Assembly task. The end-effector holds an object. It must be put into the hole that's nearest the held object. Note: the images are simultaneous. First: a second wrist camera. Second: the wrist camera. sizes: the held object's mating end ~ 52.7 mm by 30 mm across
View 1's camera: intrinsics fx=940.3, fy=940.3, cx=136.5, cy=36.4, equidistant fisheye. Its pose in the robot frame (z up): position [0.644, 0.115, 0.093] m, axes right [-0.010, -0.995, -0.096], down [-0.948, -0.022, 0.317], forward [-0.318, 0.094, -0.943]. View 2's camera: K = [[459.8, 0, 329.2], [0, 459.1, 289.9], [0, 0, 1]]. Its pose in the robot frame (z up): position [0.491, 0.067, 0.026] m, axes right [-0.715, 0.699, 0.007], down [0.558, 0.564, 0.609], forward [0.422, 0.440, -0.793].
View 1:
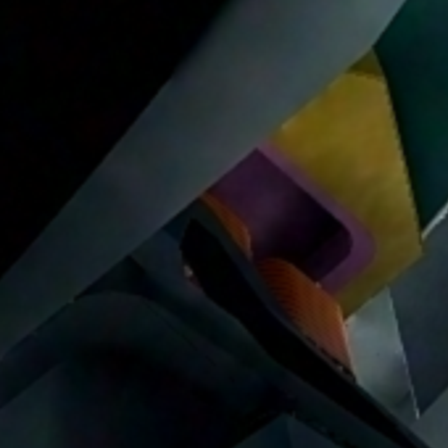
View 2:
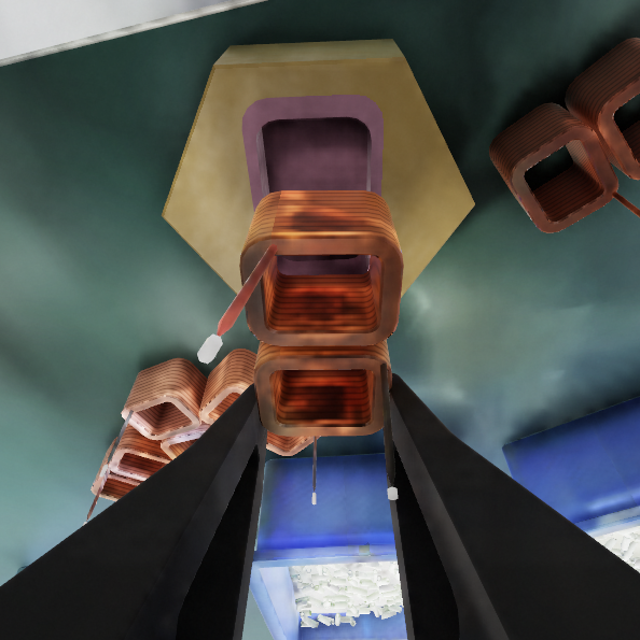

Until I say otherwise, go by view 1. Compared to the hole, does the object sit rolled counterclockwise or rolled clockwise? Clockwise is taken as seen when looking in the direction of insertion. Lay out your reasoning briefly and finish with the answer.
Across its leading end, its midline runs from (158, 328) to (266, 241)
Matched to the hole, that would run from (160, 329) to (265, 240)
So it's rolled about 2° clockwise
Answer: clockwise

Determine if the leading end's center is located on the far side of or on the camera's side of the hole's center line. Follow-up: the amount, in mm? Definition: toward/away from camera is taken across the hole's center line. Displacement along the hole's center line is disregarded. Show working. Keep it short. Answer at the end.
View 1: leading end at (211, 286), hole at (236, 216)
View 2: leading end at (323, 292), hole at (317, 211)
Let g be the gap along the axis, d the offset away from view 1's camera, and s the offset to the right in view 1
s ≈ -4.9 mm
In view 1 it looks 14.0 mm out along the axis: 0.49 g + 0.87 d + 0.02 s = 14.0
In view 2 it looks 19.6 mm out along the axis: 0.47 g - 0.65 d - 0.6 s = 19.6
Solving: g = 32.5 mm, d = -2.1 mm
Answer: camera's side, 2.1 mm

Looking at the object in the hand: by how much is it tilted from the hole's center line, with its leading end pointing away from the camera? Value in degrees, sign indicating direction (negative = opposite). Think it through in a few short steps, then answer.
Leading end at (211, 286)
10 mm back along its center line: (212, 317)
If it were straight, that would be at (209, 315)
The difference has a component of 2.2 px away from the camera
At about 4.26 px/mm, that's 2.2 / 4.26 = 0.5 mm
Its tail end leans asin(0.5 / 10) = 3° that way, so its leading end points towards the camera
Answer: -3

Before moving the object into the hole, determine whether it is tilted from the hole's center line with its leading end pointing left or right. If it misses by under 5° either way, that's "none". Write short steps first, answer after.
Leading end at (211, 286)
10 mm back along its center line: (212, 317)
If it were straight, that would be at (209, 315)
The difference has a component of 3.3 px right
At about 5.31 px/mm, that's 3.3 / 5.31 = 0.6 mm
Its tail end leans asin(0.6 / 10) = 3° that way, so its leading end points left
Answer: none

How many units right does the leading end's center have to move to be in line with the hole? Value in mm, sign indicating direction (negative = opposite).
4.9

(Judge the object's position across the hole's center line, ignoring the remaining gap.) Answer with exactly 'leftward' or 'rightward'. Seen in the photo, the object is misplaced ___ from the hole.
leftward

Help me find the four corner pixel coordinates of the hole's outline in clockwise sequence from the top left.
(103, 186), (197, 95), (364, 242), (270, 321)

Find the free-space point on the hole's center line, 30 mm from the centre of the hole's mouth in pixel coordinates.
(235, 288)

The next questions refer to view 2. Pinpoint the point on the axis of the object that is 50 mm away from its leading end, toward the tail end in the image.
(320, 469)

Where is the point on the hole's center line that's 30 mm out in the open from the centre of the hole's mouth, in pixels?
(315, 269)

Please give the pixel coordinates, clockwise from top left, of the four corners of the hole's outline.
(252, 120), (371, 115), (368, 282), (274, 285)

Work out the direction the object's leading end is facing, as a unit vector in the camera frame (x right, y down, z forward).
[0.00, -0.54, 0.84]

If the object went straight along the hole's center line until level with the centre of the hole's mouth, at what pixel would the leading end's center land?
(324, 226)

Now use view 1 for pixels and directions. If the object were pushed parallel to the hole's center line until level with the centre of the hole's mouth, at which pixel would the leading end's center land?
(215, 207)

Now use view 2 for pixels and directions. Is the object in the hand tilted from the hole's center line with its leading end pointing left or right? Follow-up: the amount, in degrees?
right, 1°
